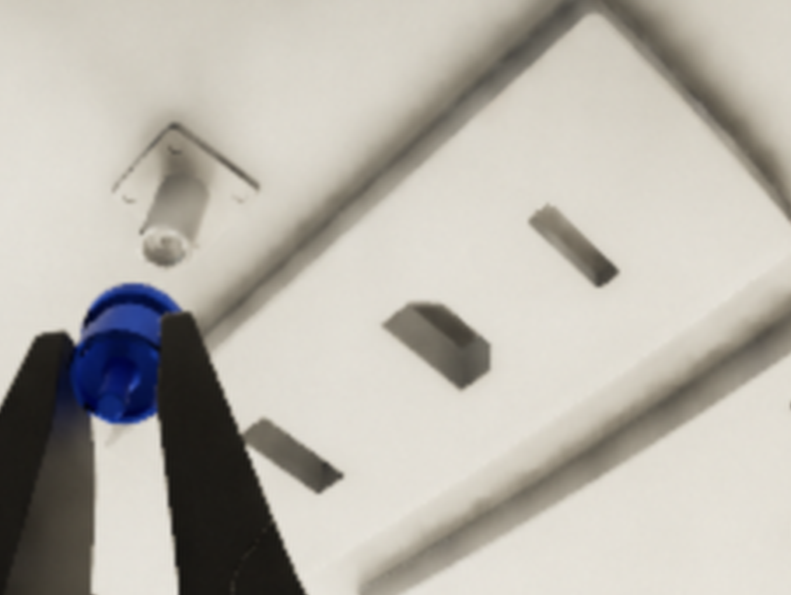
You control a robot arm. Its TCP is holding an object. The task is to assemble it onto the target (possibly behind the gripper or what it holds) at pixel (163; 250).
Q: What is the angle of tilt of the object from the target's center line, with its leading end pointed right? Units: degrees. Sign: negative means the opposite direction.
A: -1

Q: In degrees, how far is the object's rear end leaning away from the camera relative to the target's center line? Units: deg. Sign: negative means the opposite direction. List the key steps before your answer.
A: Leading end at (136, 330)
20 mm back along its center line: (112, 398)
If it were straight, that would be at (98, 431)
The difference has a component of 31.1 px closer to the camera
At about 5.66 px/mm, that's 31.1 / 5.66 = 5.5 mm
Its rear end leans asin(5.5 / 20) = 16° that way, so its leading end points farther from the camera
So: -16

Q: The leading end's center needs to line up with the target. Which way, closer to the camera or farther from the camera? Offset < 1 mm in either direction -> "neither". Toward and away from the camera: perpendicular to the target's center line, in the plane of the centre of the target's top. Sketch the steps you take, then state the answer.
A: Leading end at (136, 330), target at (163, 250)
Gap along the axis ≈ 14.4 mm
Pushed straight on, it lands at (158, 270)
Its miss has a component of 20.5 px farther from the camera
Scale that way ≈ 5.43 px/mm
Offset = 20.5 / 5.43 = 3.8 mm
So: Closer
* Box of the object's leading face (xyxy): [84, 281, 189, 378]
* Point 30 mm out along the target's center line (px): (111, 386)
